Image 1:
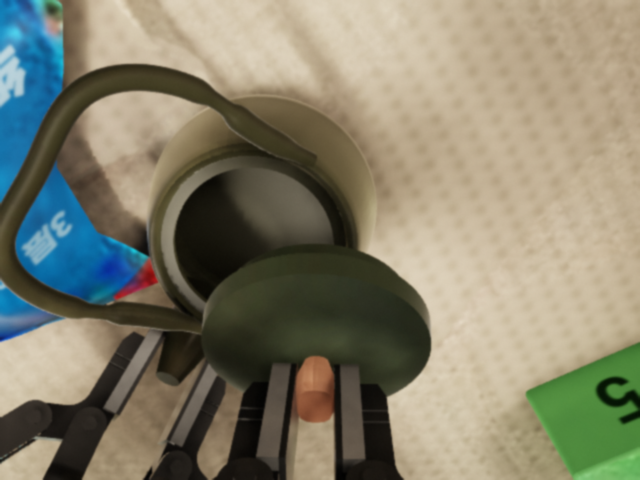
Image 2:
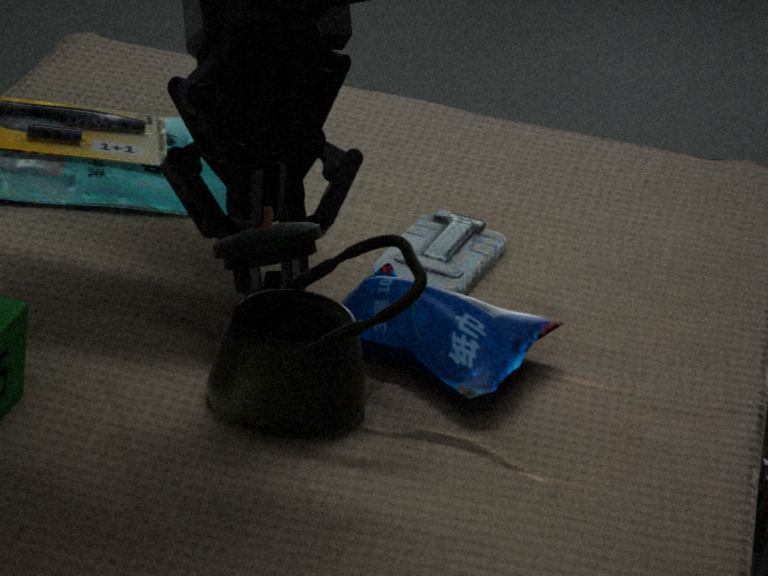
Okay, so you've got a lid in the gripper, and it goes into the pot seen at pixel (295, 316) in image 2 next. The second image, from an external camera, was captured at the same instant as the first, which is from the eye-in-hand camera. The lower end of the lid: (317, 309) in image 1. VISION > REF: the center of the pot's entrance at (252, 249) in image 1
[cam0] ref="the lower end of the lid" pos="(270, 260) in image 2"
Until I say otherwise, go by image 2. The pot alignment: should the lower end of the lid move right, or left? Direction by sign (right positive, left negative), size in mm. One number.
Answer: 19

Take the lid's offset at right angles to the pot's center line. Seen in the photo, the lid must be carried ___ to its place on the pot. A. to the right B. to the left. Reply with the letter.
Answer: A

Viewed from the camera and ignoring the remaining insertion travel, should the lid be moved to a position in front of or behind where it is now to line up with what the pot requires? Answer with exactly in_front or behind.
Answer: behind

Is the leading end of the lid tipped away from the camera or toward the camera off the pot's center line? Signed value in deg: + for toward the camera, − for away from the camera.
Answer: 20

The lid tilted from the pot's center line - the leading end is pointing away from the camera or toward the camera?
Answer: toward
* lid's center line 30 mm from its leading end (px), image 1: (314, 396)
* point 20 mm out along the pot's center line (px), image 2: (298, 287)
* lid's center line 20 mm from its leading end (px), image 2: (264, 227)
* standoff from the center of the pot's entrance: 43 mm
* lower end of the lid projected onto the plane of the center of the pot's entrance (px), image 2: (263, 323)
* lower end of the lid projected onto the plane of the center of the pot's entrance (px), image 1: (316, 259)
